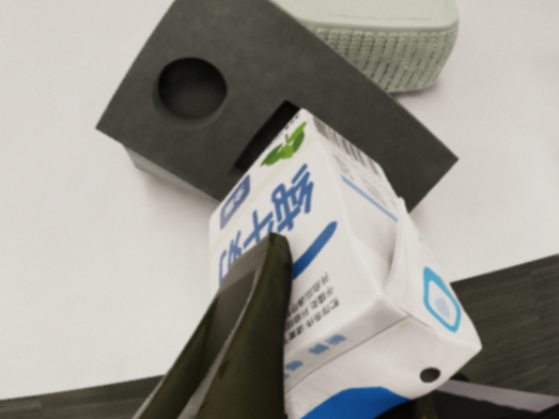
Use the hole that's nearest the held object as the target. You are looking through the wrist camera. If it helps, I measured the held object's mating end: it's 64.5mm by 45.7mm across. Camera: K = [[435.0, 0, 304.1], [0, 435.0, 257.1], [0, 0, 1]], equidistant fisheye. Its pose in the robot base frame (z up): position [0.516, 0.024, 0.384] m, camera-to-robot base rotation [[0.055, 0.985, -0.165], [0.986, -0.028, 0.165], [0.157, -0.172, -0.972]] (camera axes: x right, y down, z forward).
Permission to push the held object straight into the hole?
Not yet. Tilt the held object's rear end 3° to the right and 3° toward the viewer, pivoting on its leading end. Shift the held object 25.9 mm away from the viewer. Then push it straight in.
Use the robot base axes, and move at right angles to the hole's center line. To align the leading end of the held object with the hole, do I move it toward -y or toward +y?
+y
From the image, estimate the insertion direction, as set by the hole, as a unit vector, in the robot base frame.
[-0.70, 0.00, -0.72]
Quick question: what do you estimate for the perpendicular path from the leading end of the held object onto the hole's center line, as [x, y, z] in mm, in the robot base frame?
[17.7, 8.1, -17.1]
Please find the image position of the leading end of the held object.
(292, 187)
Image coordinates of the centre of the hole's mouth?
(282, 155)
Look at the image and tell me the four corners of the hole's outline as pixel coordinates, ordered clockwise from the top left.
(284, 96), (340, 137), (281, 208), (225, 174)
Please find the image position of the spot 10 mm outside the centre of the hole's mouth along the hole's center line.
(284, 160)
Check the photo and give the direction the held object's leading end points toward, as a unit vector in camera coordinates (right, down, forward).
[-0.12, -0.61, 0.78]
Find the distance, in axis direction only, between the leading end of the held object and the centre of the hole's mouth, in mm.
104.4 mm
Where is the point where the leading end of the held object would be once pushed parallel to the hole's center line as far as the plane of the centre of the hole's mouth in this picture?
(272, 120)
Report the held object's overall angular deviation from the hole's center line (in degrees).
4°
